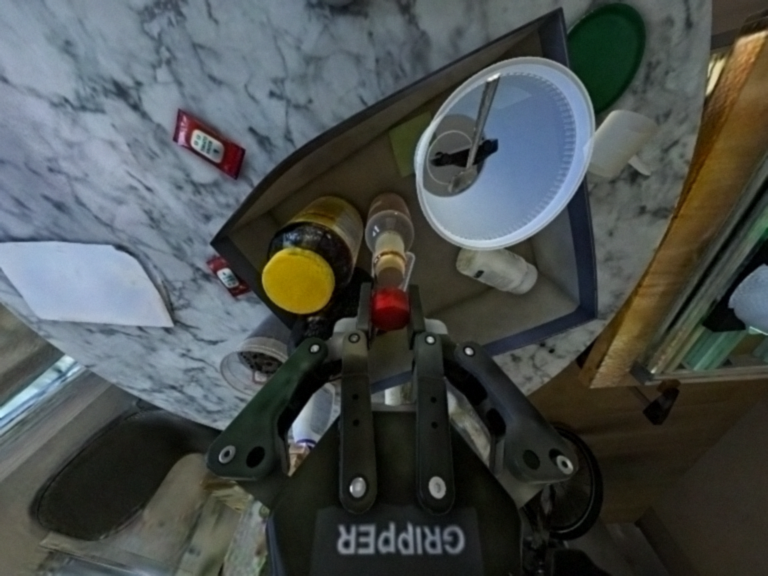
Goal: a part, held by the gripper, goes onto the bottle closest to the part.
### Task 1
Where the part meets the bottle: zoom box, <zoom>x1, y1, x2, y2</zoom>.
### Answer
<zoom>340, 230, 440, 330</zoom>
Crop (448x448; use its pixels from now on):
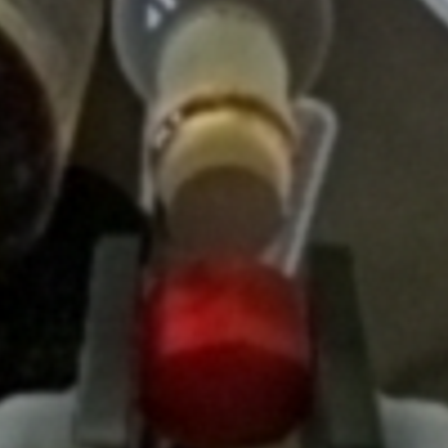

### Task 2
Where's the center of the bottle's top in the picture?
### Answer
[225, 216]

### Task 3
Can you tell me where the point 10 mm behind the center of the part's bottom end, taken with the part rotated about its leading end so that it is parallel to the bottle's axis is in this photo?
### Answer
[225, 362]

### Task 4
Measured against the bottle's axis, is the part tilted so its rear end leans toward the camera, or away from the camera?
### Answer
Away

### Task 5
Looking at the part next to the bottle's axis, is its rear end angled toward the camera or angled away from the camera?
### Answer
Away

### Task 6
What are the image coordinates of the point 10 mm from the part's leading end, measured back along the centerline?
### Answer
[225, 374]

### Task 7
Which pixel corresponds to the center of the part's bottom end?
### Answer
[224, 318]

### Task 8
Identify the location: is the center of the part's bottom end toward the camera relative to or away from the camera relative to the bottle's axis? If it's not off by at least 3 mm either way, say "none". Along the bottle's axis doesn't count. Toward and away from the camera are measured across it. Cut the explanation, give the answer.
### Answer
Away

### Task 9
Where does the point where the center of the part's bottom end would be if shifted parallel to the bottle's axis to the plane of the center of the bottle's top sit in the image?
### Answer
[223, 242]
